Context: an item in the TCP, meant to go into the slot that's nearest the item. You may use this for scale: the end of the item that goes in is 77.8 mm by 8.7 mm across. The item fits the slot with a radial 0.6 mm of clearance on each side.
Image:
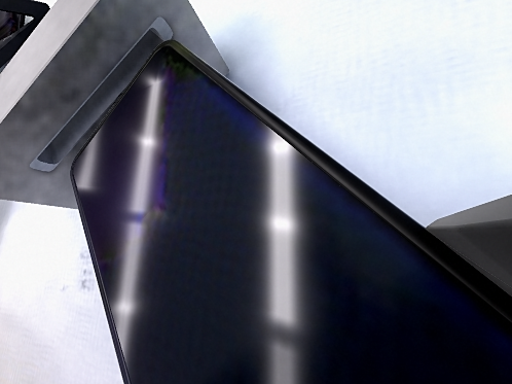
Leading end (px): (118, 108)
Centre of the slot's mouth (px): (99, 102)
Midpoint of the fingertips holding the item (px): (284, 381)
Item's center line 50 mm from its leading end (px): (165, 188)
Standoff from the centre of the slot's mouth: 4 mm
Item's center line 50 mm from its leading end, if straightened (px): (171, 190)

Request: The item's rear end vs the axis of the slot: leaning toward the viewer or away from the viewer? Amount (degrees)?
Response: Toward, 3°

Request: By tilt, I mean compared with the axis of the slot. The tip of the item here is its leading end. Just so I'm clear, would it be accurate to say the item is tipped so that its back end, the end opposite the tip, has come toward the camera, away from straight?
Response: Yes

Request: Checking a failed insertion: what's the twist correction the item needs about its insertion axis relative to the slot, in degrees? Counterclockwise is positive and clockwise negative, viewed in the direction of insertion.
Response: -6°

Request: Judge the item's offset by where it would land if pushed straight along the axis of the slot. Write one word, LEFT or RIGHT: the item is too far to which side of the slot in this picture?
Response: RIGHT

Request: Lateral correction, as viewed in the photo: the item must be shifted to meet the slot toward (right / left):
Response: Left

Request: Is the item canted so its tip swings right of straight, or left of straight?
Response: Right

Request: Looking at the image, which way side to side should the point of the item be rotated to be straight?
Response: Left

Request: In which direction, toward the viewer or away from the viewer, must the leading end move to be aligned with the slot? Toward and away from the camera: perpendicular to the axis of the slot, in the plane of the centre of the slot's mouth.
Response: Toward
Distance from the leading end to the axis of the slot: 8 mm
